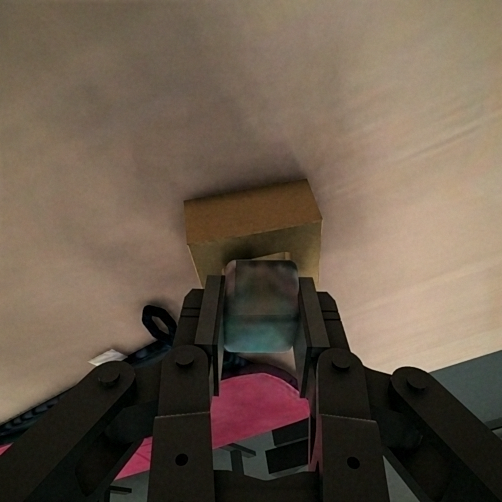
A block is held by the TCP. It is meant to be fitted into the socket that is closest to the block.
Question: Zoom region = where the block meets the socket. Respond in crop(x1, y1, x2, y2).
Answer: crop(160, 170, 340, 350)
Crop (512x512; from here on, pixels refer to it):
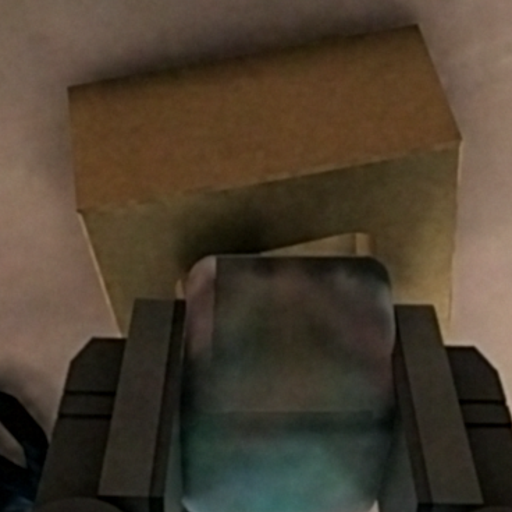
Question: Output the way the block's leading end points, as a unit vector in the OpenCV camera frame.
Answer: [0.01, -0.76, 0.65]
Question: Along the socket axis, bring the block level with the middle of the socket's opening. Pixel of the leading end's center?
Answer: (277, 279)
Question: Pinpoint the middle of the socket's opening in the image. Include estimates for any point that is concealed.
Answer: (281, 312)
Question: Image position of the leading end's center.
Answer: (283, 306)
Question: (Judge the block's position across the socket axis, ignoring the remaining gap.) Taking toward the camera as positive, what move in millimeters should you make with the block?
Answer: -8 mm
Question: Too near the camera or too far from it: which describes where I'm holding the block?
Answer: Too near the camera.
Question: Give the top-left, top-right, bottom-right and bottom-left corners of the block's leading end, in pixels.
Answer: (192, 240), (387, 248), (363, 363), (192, 357)
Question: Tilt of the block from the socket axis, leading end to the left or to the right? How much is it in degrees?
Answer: 10° right
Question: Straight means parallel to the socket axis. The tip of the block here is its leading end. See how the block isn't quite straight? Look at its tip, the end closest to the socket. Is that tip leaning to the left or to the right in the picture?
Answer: Right
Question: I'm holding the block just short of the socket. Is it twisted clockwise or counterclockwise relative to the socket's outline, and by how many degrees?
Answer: Clockwise, 8 degrees.
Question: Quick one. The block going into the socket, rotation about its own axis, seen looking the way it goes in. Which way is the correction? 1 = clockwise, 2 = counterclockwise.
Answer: 2
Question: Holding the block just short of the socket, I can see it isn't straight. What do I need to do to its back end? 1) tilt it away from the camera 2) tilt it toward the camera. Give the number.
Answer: 1
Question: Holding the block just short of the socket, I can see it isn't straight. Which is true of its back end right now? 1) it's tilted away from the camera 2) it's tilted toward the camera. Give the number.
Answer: 2
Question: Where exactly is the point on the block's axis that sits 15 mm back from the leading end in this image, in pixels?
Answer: (283, 402)
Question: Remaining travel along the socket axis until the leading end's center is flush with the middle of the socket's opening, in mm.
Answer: 5 mm
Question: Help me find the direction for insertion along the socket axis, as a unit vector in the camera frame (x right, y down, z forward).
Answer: [-0.16, -0.76, 0.64]
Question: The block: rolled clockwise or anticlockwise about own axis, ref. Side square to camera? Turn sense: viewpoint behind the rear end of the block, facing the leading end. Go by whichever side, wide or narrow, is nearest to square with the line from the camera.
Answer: Clockwise
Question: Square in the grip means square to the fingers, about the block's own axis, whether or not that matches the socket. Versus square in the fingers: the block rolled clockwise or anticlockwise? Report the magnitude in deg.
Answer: 1° clockwise
